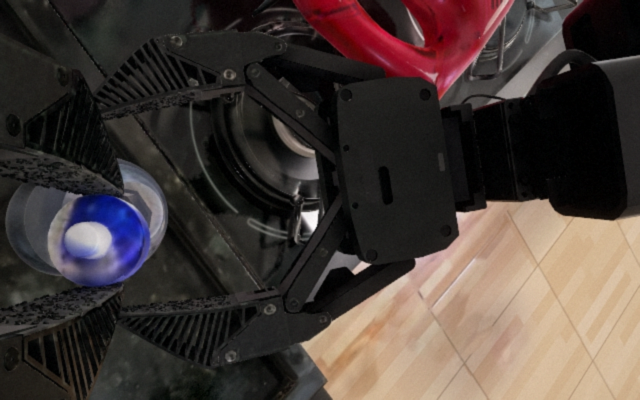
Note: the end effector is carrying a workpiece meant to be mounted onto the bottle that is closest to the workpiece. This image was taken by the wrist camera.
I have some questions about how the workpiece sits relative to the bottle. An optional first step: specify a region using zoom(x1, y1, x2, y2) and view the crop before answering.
zoom(0, 110, 220, 330)
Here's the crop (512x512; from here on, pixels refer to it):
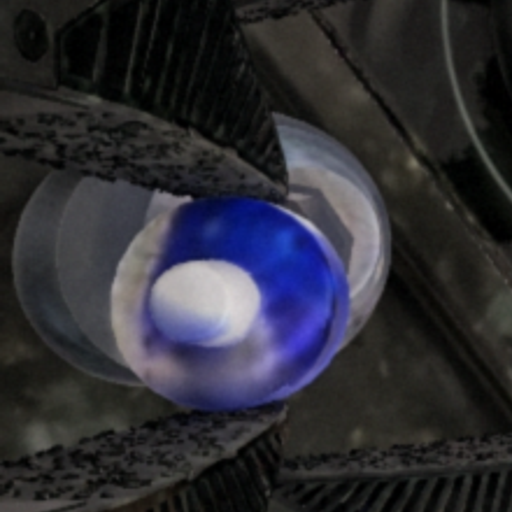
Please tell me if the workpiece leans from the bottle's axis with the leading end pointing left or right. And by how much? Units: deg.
Right, 25 degrees
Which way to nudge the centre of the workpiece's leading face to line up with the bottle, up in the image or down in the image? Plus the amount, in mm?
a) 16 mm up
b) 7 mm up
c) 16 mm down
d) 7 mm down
b
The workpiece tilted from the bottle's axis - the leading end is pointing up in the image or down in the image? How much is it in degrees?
Down, 1 degree
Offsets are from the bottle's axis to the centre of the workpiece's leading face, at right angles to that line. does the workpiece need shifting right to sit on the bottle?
yes
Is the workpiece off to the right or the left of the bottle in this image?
The left
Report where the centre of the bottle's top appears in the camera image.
(276, 255)
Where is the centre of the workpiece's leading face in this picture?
(246, 303)
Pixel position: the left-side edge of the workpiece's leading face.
(140, 303)
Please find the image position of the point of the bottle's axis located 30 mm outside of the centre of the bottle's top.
(329, 250)
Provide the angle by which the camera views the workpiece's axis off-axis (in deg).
13 degrees
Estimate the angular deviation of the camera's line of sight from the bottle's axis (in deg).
13 degrees
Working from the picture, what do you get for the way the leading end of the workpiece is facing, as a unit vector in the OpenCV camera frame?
[-0.12, 0.07, 0.99]
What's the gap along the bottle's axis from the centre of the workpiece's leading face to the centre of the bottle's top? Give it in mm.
Can't tell exactly from nearly end-on: roughly 0 to 15 mm. A look from the side would settle it.
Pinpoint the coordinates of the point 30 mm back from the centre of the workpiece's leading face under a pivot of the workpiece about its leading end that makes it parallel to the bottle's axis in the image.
(298, 304)
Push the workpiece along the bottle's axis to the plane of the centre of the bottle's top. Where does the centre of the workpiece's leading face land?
(235, 302)
